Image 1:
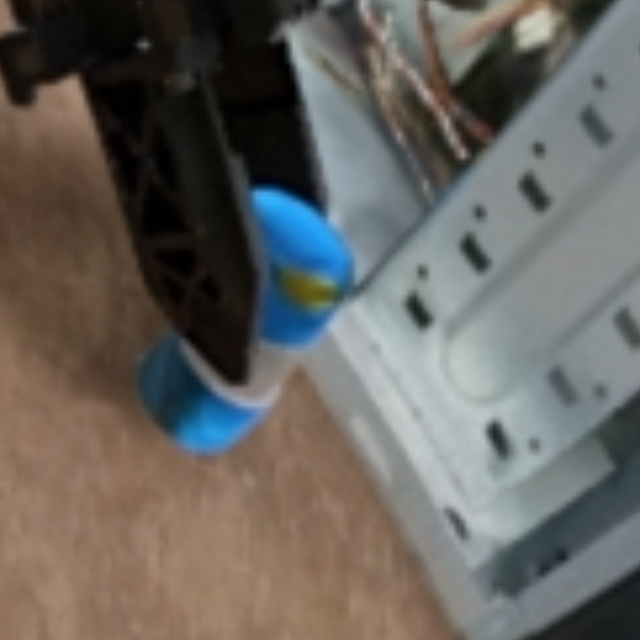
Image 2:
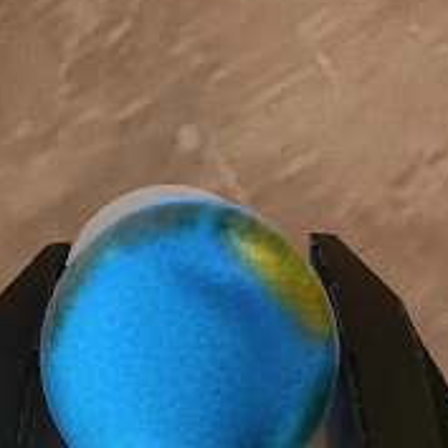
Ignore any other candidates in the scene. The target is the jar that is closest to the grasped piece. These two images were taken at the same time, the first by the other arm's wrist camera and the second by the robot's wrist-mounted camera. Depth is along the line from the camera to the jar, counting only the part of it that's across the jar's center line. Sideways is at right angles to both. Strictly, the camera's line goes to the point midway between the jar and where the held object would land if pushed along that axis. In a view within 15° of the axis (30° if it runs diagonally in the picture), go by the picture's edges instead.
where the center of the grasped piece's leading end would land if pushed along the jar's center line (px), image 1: [250, 305]
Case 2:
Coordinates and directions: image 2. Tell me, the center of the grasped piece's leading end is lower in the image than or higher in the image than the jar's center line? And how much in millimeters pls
lower, 4.2 mm
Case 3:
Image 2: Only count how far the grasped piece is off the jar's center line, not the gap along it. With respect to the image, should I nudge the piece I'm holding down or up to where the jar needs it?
up
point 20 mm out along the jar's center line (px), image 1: [318, 260]
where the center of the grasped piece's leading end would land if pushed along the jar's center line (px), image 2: [192, 326]
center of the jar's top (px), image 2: [162, 293]
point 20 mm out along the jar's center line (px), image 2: [153, 296]
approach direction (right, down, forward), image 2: [0.02, 0.19, 0.98]
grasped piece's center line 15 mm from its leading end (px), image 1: [290, 250]
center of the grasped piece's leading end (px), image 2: [191, 328]
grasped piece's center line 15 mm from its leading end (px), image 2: [189, 350]
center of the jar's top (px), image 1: [269, 312]
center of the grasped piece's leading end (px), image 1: [260, 295]
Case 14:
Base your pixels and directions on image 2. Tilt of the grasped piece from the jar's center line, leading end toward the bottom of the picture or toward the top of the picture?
up
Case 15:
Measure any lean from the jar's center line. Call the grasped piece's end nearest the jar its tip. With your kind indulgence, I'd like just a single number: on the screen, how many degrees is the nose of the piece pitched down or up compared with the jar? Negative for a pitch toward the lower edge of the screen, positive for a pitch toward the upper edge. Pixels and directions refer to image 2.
+7°
